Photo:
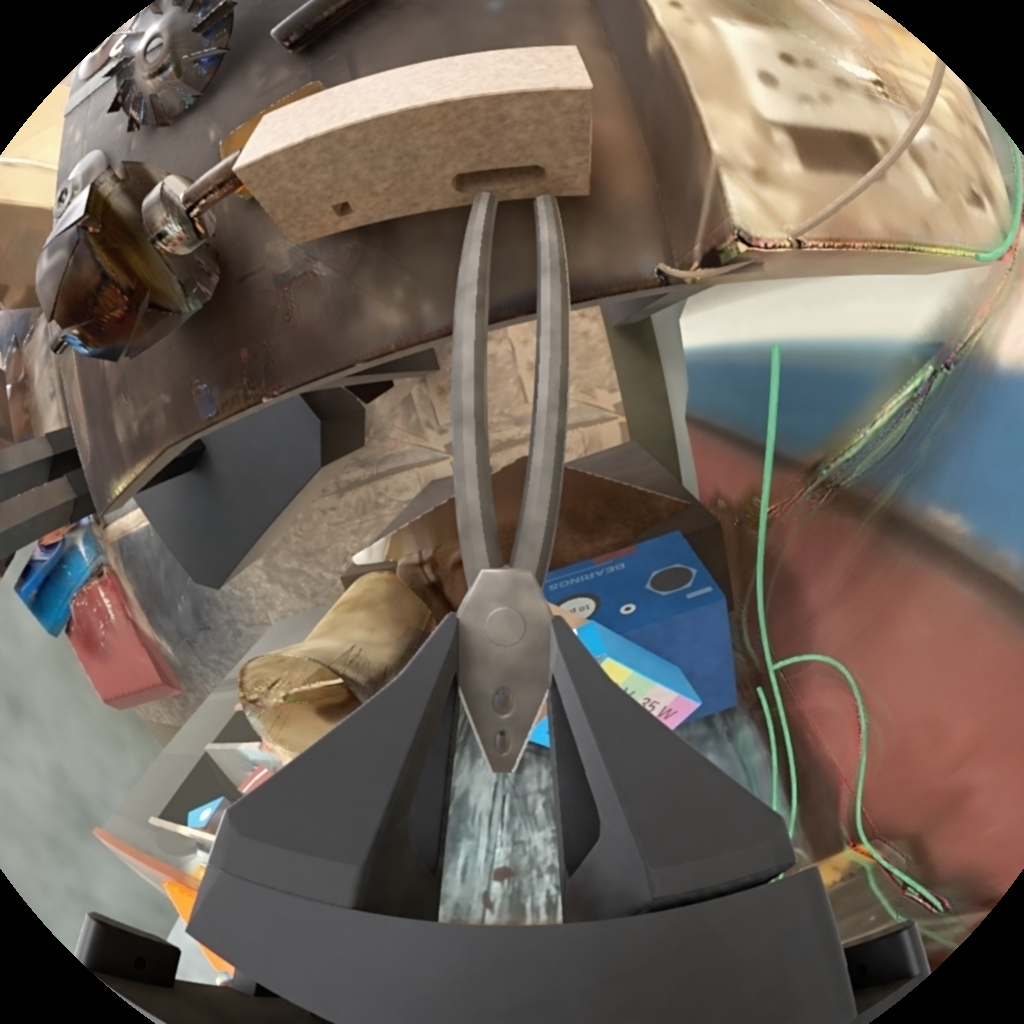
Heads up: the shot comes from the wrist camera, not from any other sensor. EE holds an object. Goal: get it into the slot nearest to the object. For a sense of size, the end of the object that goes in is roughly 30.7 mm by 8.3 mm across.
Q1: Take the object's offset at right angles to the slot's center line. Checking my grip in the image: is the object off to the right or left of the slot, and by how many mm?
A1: Right, 4.9 mm
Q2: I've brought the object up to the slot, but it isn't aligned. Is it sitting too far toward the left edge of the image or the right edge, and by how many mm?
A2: The right edge, 4.9 mm
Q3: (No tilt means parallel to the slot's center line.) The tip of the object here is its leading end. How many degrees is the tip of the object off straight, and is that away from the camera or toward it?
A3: 6.6°, toward the camera
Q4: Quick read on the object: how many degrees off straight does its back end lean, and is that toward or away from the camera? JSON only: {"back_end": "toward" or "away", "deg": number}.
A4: {"back_end": "away", "deg": 6.6}
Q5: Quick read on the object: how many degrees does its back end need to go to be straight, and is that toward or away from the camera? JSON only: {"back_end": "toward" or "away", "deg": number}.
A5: {"back_end": "toward", "deg": 6.6}
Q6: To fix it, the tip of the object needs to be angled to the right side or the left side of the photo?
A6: It needs to be angled to the left side.
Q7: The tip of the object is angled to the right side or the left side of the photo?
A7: It is angled to the right side.
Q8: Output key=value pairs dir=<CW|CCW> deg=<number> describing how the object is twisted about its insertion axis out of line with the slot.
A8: dir=CW deg=8.3
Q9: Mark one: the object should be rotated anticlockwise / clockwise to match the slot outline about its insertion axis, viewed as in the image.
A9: anticlockwise
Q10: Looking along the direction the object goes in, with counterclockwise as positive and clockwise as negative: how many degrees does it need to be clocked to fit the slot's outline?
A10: 8.3°
